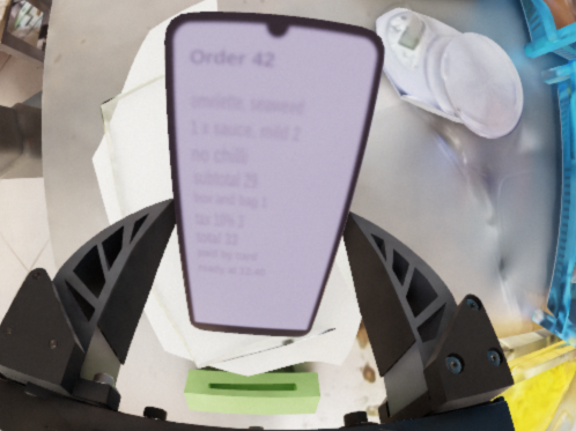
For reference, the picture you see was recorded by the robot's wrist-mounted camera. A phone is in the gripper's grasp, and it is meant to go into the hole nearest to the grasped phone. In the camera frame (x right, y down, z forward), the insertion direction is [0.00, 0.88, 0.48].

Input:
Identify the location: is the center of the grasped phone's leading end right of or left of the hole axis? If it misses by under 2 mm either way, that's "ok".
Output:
ok

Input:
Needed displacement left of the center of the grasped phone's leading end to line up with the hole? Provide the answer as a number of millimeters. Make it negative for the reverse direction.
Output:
-1

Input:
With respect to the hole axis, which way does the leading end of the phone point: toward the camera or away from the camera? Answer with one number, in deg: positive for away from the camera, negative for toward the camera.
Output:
9

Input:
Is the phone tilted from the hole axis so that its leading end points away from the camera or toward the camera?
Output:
away

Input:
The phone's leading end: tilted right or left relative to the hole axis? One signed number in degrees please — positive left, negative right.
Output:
4

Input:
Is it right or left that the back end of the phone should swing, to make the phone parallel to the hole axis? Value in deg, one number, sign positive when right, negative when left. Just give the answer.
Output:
-4

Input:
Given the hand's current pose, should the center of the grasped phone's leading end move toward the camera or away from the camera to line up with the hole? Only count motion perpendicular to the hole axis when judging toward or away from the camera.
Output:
away

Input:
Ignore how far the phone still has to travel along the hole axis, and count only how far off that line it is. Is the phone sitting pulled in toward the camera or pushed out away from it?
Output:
Pulled in toward the camera, 14 mm.

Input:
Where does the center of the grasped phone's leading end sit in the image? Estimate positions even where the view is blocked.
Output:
[249, 331]

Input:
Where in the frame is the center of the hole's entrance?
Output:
[252, 386]

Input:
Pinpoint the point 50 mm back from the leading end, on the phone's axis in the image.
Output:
[254, 277]

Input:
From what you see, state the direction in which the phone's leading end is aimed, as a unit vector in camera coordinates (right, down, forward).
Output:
[-0.06, 0.79, 0.61]

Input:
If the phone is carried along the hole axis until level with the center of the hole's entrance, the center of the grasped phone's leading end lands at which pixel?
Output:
[251, 399]
